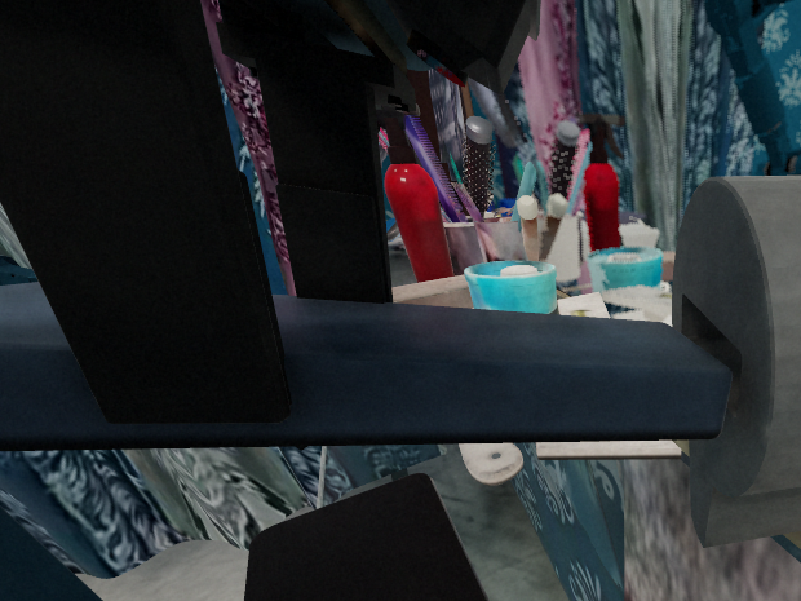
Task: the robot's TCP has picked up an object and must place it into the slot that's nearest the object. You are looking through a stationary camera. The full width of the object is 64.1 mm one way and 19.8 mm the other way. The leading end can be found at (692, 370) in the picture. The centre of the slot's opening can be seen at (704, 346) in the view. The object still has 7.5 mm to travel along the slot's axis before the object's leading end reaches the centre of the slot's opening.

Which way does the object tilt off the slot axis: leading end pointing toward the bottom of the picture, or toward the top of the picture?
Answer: down
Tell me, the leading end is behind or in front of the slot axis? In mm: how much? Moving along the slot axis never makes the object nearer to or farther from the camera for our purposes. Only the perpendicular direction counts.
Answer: 8 mm in front
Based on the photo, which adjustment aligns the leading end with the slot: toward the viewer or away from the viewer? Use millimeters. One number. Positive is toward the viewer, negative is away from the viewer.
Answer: -8
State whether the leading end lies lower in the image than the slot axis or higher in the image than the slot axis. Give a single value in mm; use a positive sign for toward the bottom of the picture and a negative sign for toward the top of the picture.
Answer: 8
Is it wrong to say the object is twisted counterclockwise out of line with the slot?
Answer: No
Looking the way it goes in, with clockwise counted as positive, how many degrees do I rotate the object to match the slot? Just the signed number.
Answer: +6.8
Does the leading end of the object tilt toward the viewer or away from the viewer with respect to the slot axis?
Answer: away
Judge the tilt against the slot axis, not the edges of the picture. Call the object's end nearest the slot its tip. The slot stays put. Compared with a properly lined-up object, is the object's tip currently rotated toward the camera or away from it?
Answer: The tip is rotated 6.5° away from the camera.
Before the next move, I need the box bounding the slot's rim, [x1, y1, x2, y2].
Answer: [681, 292, 742, 420]
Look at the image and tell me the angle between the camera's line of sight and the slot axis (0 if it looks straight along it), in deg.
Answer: 73.1
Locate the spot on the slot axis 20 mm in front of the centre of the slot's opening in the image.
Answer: (648, 351)
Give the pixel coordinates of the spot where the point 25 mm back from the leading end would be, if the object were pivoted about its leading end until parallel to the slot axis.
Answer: (616, 378)
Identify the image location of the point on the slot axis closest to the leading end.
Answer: (684, 348)
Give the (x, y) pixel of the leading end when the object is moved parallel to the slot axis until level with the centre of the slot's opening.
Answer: (713, 368)
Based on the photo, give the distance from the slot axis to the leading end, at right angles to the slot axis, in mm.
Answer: 11
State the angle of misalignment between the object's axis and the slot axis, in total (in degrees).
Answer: 9.8
